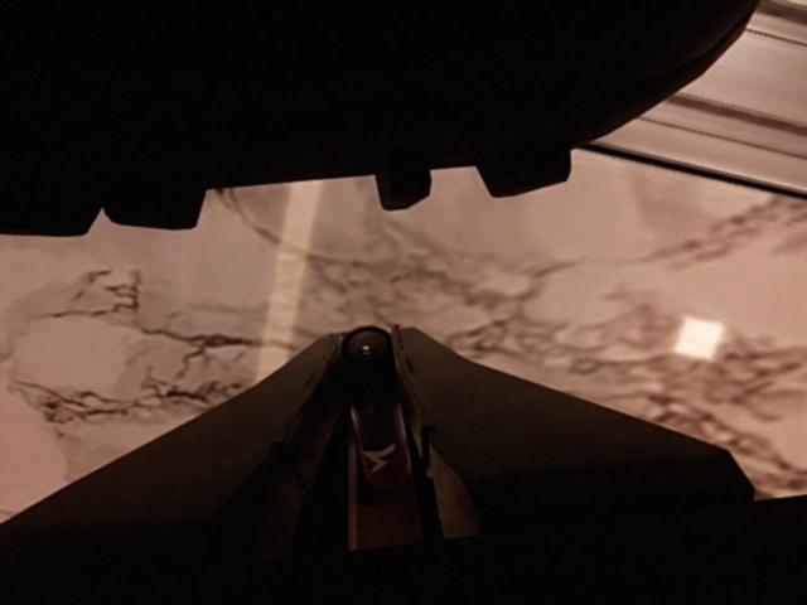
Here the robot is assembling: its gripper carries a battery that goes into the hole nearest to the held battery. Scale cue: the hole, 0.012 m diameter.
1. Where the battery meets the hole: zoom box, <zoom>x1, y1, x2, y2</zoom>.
<zoom>290, 330, 490, 530</zoom>
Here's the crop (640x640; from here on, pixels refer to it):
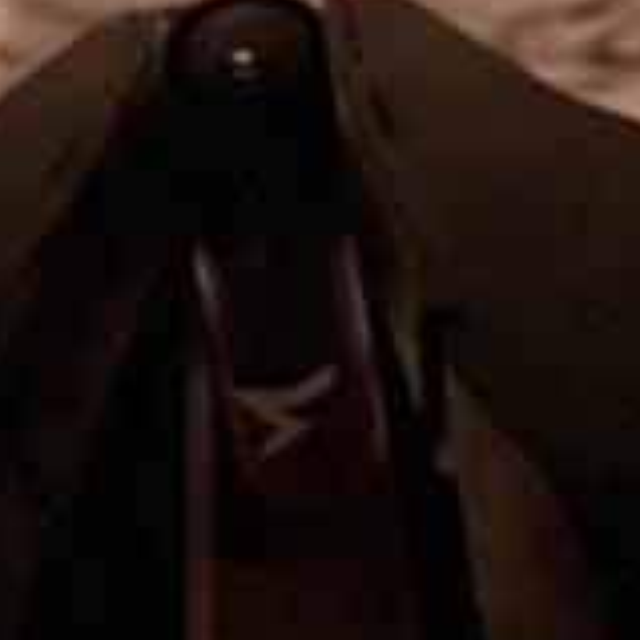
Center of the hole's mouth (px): [267, 487]
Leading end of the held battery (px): [312, 454]
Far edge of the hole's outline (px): [253, 415]
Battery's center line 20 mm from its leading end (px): [285, 289]
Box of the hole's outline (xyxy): [184, 413, 352, 565]
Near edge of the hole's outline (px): [283, 563]
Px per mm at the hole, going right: 14.2
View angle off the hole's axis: 31.5°
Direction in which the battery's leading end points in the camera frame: [0.07, 0.71, 0.70]
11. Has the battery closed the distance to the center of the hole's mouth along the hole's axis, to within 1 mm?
Yes
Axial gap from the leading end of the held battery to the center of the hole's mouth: 0.1 mm
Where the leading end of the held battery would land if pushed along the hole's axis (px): [312, 455]
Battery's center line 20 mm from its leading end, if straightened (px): [279, 287]
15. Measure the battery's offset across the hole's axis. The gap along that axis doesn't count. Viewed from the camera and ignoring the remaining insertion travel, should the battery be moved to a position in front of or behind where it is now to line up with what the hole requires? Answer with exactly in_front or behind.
in_front
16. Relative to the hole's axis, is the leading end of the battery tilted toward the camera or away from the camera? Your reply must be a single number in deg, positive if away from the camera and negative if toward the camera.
0.6
